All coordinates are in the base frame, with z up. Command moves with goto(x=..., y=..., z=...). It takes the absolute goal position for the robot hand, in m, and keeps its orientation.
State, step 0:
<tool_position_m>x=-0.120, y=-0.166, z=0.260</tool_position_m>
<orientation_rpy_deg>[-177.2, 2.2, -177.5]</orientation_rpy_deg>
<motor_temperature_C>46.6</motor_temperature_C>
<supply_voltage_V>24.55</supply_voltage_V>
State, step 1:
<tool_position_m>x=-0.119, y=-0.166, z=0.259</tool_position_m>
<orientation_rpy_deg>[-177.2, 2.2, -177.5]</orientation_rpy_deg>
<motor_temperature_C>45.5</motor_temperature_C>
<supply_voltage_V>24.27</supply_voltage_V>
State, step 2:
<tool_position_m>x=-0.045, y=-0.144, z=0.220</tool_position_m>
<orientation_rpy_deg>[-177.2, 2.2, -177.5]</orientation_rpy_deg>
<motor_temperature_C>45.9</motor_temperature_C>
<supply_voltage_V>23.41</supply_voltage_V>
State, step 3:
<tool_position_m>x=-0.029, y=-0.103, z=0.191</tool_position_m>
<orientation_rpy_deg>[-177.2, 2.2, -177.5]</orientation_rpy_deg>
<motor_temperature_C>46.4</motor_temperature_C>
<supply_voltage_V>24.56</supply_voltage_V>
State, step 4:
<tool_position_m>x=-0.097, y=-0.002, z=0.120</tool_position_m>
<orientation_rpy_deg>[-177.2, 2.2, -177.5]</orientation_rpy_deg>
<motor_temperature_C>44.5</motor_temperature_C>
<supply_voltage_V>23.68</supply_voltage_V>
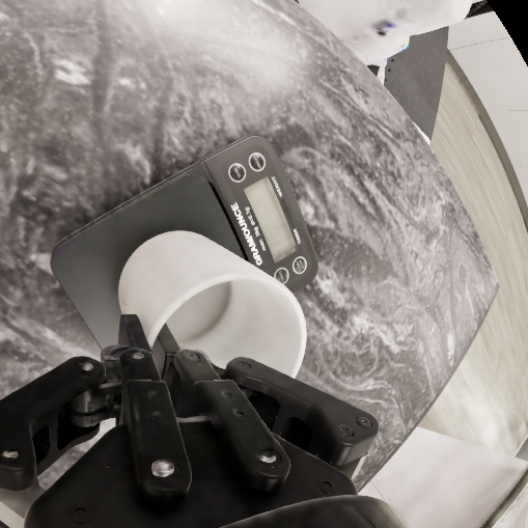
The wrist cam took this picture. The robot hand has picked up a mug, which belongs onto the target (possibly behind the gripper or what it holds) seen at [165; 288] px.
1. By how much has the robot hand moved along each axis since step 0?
x=0.023, y=0.164, z=-0.140
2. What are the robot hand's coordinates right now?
x=-0.097, y=-0.002, z=0.120
